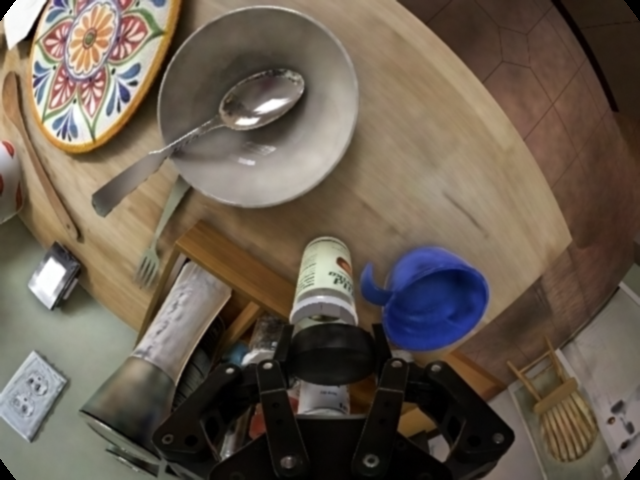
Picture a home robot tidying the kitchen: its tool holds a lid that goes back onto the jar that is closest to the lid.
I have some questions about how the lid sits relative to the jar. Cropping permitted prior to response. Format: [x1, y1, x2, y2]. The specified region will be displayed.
[230, 240, 420, 430]
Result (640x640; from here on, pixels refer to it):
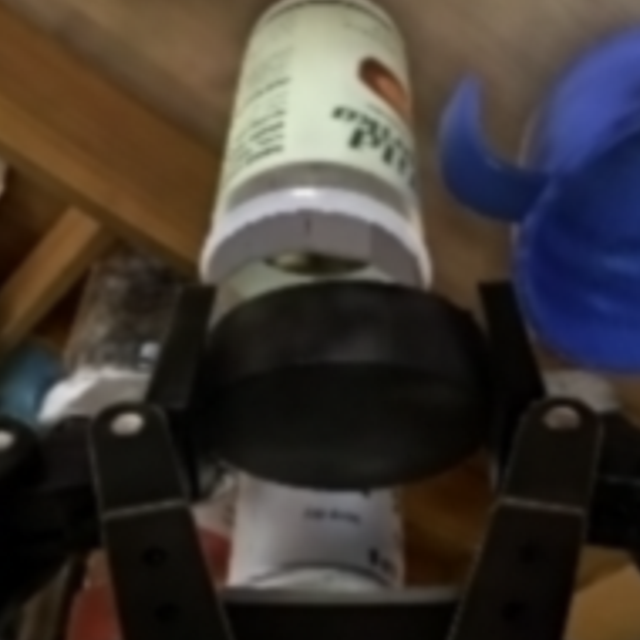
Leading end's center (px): (345, 361)
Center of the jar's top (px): (312, 331)
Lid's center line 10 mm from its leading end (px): (346, 409)
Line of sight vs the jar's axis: 47 degrees
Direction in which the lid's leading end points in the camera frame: [0.03, -0.58, 0.81]
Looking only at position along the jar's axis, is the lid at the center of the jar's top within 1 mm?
No
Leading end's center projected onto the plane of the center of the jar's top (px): (346, 308)
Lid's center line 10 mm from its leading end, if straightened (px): (345, 404)
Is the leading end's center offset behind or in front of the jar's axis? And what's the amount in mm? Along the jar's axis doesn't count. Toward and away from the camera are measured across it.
In front, 7 mm
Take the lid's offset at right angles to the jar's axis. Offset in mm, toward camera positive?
7 mm
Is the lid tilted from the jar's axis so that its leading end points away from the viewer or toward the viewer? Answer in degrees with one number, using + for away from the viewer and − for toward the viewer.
-9
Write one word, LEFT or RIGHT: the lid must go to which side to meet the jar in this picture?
LEFT
